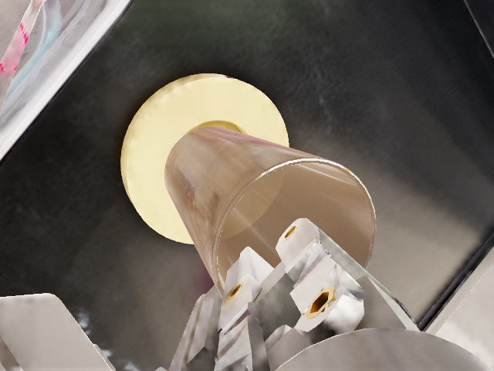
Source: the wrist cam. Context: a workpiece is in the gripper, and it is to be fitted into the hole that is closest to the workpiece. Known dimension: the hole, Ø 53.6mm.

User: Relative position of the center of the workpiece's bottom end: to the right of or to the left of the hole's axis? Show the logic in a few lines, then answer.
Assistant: Leading end at (208, 170), hole at (214, 165)
Gap along the axis ≈ 4.1 mm
Pushed straight in, it lands at (205, 168)
Its miss has a component of 8.7 px to the left
Scale that way ≈ 1.64 px/mm
Offset = 8.7 / 1.64 = 5.3 mm
Answer: left
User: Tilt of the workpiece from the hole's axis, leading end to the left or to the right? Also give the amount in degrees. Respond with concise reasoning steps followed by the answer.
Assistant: Leading end at (208, 170)
50 mm back along its center line: (239, 196)
If it were straight, that would be at (247, 204)
The difference has a component of 7.8 px to the left
At about 1.95 px/mm, that's 7.8 / 1.95 = 4.0 mm
Its rear end leans asin(4.0 / 50) = 5° that way, so its leading end points to the right
Answer: right, 5 degrees
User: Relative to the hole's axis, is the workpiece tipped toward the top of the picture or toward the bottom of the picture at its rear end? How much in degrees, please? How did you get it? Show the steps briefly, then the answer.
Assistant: Leading end at (208, 170)
50 mm back along its center line: (239, 196)
If it were straight, that would be at (247, 204)
The difference has a component of 9.0 px toward the top of the picture
At about 1.93 px/mm, that's 9.0 / 1.93 = 4.7 mm
Its rear end leans asin(4.7 / 50) = 5° that way, so its leading end points toward the bottom of the picture
Answer: up, 5 degrees
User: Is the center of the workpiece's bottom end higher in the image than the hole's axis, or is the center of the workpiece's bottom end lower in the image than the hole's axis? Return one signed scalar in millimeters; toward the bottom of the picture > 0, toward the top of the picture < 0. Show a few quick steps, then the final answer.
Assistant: Leading end at (208, 170), hole at (214, 165)
Gap along the axis ≈ 4.1 mm
Pushed straight in, it lands at (205, 168)
Its miss has a component of 1.2 px toward the bottom of the picture
Scale that way ≈ 1.64 px/mm
Offset = 1.2 / 1.64 = 0.7 mm
Answer: +0.7
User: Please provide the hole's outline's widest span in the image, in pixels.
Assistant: 93 px
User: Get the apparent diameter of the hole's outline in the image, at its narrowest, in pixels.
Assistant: 81 px
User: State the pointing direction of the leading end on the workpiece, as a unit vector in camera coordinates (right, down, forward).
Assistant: [-0.36, -0.27, 0.89]
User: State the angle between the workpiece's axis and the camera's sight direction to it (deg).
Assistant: 22 degrees
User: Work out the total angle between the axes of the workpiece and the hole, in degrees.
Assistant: 7 degrees
